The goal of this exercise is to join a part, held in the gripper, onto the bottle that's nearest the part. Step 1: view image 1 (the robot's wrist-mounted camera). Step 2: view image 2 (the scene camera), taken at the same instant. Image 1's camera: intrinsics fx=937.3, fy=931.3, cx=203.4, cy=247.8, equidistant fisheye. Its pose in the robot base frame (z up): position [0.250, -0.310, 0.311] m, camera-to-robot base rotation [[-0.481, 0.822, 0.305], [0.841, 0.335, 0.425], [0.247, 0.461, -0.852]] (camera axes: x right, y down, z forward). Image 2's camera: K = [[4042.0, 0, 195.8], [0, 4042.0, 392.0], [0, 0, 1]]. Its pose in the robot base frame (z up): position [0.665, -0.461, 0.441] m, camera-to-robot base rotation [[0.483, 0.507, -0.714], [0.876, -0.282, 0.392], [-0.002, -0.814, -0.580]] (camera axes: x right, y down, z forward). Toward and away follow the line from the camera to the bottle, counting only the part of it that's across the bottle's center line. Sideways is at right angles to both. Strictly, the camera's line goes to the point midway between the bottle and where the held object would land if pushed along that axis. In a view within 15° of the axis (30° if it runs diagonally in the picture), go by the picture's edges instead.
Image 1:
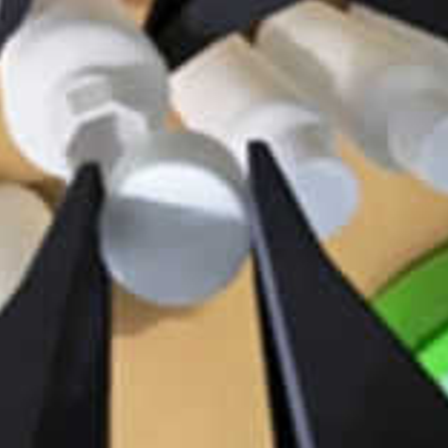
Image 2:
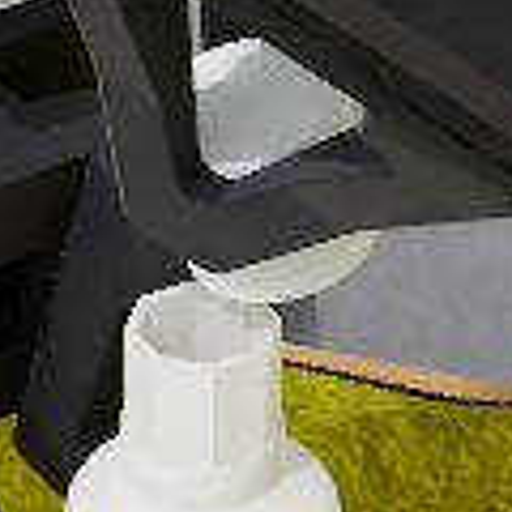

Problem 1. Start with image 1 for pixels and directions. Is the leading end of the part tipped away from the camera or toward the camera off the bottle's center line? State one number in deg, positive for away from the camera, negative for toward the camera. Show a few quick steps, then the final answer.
Leading end at [179, 193]
20 mm back along its center line: [175, 232]
If it were straight, that would be at [206, 244]
The difference has a component of 21.8 px toward the camera
At about 5.29 px/mm, that's 21.8 / 5.29 = 4.1 mm
Its tail end leans asin(4.1 / 20) = 12° that way, so its leading end points away from the camera
Answer: 12
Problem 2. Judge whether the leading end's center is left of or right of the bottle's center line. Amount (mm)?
right, 8.0 mm
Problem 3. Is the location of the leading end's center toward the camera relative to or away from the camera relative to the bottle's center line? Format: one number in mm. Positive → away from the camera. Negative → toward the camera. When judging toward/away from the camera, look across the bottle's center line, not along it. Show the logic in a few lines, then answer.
Image 1: leading end at [179, 193], bottle at [110, 153]
Image 2: leading end at [283, 235], bottle at [203, 324]
Let g be the gap along the axis, d the offset away from image 1's camera, and s the offset to the right in image 1
s ≈ 8.0 mm
In image 1 it looks 11.6 mm out along the axis: 0.4 g + 0.91 d - 0.05 s = 11.6
In image 2 it looks 11.2 mm out along the axis: 0.82 g - 0.09 d + 0.56 s = 11.2
Solving: g = 9.2 mm, d = 9.1 mm
Answer: 9.1
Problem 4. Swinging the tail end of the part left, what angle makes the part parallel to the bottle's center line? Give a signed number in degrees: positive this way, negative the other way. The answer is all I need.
-11
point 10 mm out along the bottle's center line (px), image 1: [119, 174]
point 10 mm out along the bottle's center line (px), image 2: [203, 258]
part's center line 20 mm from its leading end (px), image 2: [248, 117]
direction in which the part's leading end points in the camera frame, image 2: [0.23, 0.70, 0.68]
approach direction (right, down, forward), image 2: [0.00, 0.81, 0.58]
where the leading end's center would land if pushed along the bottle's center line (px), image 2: [283, 295]
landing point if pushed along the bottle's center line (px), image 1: [168, 174]
